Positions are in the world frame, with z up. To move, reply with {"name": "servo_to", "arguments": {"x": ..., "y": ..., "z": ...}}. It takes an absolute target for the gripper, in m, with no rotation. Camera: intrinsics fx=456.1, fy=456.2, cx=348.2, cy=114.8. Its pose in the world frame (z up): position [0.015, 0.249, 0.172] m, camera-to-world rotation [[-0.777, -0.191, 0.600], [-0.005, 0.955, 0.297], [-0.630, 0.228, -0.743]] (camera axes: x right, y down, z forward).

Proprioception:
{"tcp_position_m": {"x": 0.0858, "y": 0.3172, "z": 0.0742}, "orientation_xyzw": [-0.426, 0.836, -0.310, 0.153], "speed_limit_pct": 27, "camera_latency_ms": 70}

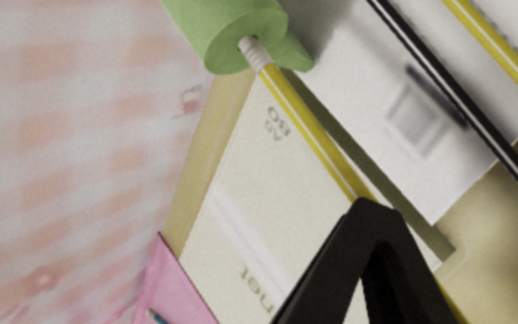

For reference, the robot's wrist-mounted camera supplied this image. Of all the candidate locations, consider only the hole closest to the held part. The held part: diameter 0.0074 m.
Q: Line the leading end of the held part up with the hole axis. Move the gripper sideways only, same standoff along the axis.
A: {"name": "servo_to", "arguments": {"x": 0.0869, "y": 0.3185, "z": 0.0723}}
